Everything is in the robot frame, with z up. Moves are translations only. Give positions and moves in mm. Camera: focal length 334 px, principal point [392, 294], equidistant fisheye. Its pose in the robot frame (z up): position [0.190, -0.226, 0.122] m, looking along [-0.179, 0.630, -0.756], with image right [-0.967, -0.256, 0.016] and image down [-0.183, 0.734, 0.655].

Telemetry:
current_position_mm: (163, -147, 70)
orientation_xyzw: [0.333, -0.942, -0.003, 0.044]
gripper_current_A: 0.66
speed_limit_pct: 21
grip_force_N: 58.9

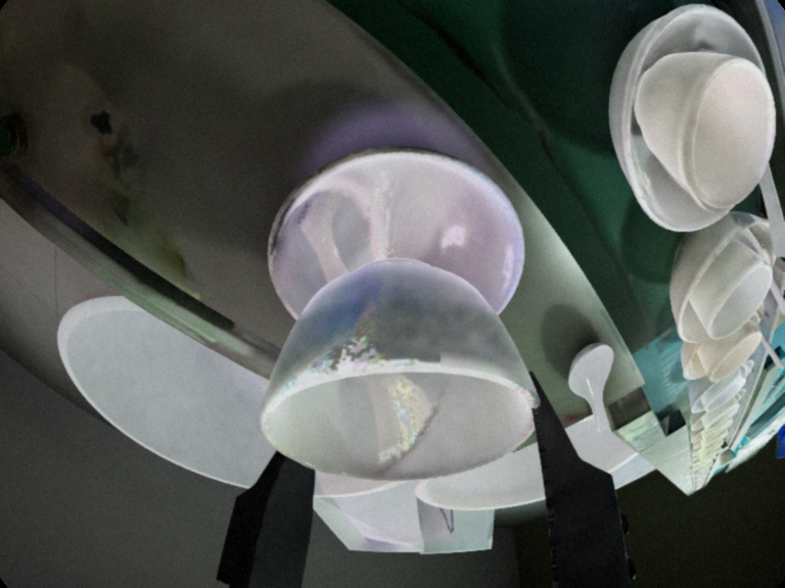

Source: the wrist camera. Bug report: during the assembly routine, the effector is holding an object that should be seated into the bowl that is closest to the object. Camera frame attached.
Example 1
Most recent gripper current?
0.66 A
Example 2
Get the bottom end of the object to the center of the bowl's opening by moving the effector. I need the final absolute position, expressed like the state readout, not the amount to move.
(165, -156, 66)
